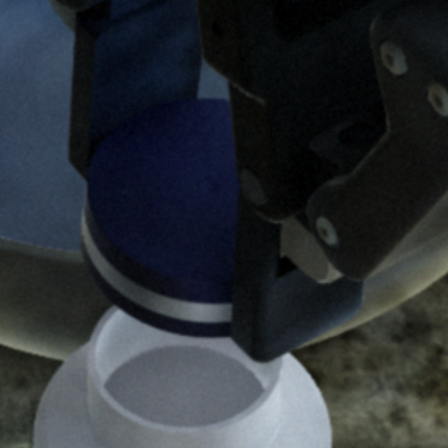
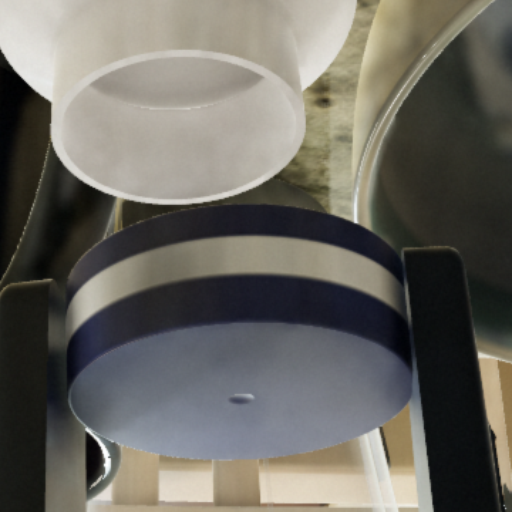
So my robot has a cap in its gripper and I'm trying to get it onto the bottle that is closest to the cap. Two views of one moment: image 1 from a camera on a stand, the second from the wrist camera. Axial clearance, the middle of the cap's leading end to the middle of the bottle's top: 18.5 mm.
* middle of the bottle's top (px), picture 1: x=185, y=356
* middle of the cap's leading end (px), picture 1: x=205, y=242
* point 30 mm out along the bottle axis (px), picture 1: x=188, y=236
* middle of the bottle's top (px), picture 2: x=178, y=133
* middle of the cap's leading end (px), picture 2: x=235, y=291
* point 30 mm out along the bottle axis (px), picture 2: x=188, y=356
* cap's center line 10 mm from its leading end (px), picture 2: x=239, y=370
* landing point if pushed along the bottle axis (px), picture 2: x=226, y=164
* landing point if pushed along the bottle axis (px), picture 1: x=203, y=315
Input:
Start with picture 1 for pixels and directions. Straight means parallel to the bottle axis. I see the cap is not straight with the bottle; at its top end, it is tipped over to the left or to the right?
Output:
It is tipped to the right.
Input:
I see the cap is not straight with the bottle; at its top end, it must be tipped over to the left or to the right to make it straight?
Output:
It must be tipped to the left.
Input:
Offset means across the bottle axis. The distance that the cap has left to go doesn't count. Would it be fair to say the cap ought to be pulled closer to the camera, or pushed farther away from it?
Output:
pulled
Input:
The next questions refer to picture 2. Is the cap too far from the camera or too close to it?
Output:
Too far from the camera, by 7.1 mm.
